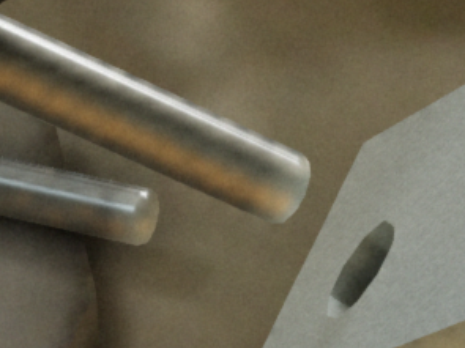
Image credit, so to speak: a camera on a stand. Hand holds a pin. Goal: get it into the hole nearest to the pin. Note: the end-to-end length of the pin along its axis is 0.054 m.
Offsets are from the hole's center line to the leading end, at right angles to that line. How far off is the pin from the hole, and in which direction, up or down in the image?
2.7 mm up
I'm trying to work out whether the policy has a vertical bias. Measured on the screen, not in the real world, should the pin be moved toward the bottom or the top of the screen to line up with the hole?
Bottom
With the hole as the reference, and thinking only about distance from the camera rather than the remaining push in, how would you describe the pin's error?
Further from the camera than the target
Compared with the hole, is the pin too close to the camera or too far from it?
Too far
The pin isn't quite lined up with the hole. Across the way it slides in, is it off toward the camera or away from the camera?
away
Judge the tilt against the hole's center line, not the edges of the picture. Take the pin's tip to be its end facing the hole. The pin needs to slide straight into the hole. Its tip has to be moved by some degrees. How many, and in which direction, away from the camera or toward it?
6 degrees, toward the camera.
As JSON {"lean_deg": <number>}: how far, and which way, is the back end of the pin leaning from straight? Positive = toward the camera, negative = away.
{"lean_deg": 6}
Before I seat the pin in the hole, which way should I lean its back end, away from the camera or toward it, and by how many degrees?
Away from the camera, by 6 degrees.
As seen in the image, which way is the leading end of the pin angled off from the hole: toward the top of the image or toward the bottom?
top
